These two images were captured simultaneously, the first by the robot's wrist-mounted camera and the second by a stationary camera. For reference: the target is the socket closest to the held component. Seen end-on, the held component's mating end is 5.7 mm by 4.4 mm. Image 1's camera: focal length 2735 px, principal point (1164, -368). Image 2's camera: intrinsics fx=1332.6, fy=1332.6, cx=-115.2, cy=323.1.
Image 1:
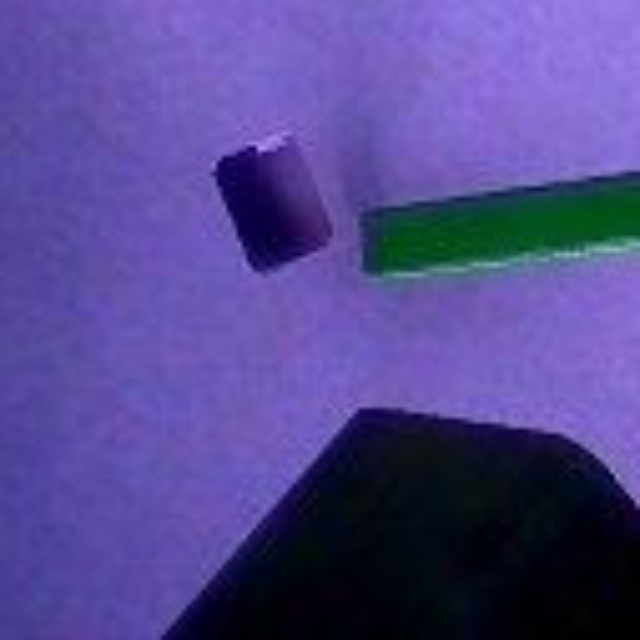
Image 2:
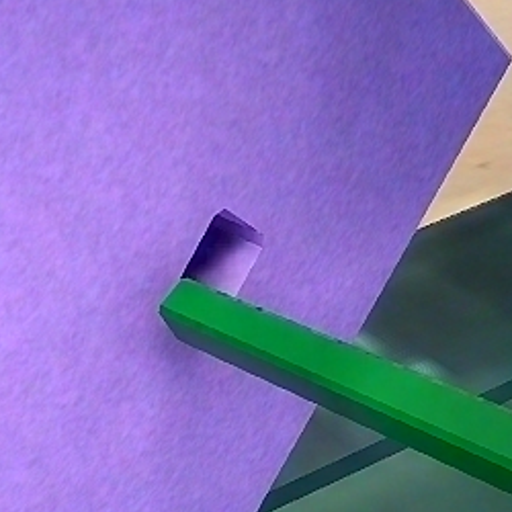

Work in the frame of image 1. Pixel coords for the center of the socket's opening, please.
(274, 202)
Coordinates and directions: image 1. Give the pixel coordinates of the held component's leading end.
(380, 243)
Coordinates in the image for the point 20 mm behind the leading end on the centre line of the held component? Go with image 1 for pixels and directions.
(542, 221)
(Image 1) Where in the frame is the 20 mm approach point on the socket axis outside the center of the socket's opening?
(429, 141)
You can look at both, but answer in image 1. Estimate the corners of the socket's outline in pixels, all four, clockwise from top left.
(208, 163), (291, 127), (337, 240), (256, 281)
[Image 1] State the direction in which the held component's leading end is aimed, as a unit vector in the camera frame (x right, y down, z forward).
[-0.81, 0.21, 0.54]
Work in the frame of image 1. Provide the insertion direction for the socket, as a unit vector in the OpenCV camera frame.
[-0.79, 0.35, 0.51]
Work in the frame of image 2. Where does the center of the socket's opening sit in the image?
(222, 262)
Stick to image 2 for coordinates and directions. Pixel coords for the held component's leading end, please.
(181, 308)
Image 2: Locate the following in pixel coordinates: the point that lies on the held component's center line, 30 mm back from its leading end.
(451, 426)
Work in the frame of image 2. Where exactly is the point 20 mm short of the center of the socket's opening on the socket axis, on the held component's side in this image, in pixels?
(395, 342)
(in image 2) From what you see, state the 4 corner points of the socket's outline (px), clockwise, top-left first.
(220, 204), (268, 237), (224, 315), (174, 287)
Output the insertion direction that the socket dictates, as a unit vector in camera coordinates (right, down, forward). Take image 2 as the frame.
[-0.60, -0.39, 0.70]
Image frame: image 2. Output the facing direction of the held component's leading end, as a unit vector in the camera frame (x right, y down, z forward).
[-0.53, -0.31, 0.79]
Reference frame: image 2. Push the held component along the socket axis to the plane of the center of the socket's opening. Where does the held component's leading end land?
(158, 297)
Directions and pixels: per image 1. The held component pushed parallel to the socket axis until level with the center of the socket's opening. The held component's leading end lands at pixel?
(358, 251)
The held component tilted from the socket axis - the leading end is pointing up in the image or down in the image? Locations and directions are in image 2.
down
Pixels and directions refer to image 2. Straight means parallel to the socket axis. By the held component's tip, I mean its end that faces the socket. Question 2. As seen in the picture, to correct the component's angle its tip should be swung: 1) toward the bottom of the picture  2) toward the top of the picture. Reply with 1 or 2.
2
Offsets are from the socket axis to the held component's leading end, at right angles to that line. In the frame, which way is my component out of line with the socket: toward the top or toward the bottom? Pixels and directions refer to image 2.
bottom
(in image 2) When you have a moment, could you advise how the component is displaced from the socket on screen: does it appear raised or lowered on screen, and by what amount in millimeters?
Lowered, 5.8 mm
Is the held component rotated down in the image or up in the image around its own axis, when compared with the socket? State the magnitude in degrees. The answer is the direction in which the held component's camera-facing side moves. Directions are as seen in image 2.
up, 19 deg
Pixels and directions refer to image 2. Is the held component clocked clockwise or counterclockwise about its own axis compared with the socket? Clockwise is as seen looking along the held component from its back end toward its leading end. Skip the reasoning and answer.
clockwise
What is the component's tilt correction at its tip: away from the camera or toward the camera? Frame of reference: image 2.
The tip needs 8° toward the camera.
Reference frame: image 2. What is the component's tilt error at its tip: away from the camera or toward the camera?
The tip is off by 8° away from the camera.
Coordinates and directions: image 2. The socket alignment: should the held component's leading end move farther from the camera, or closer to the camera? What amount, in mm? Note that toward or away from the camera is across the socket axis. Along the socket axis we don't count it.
farther, 7.1 mm
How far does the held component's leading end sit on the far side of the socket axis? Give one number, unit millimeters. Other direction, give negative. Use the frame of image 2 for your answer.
-7.1
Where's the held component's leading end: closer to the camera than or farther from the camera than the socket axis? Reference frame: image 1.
farther
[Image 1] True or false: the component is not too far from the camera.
False
